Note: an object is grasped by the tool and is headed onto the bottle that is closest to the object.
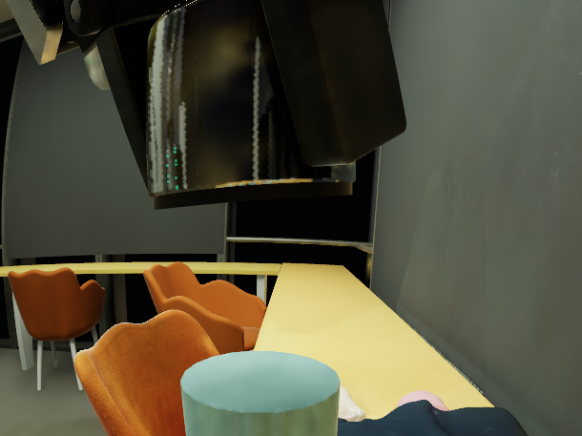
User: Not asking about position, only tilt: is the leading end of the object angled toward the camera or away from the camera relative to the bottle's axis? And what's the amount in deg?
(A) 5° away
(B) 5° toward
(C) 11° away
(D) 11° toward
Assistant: A

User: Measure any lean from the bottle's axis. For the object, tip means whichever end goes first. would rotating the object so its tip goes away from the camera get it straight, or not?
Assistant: no
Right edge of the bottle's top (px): [339, 374]
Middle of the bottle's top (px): [260, 375]
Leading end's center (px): [252, 200]
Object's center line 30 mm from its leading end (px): [251, 43]
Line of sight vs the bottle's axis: 69°
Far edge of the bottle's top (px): [259, 350]
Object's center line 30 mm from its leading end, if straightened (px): [267, 48]
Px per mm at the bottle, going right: 5.0
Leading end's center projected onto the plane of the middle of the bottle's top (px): [249, 376]

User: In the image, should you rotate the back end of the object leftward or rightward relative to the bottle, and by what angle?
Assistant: Rightward, 6°

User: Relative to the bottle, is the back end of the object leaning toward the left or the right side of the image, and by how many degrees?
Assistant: Toward the left side, 6 degrees
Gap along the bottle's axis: 33.8 mm
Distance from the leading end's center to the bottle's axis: 2.4 mm
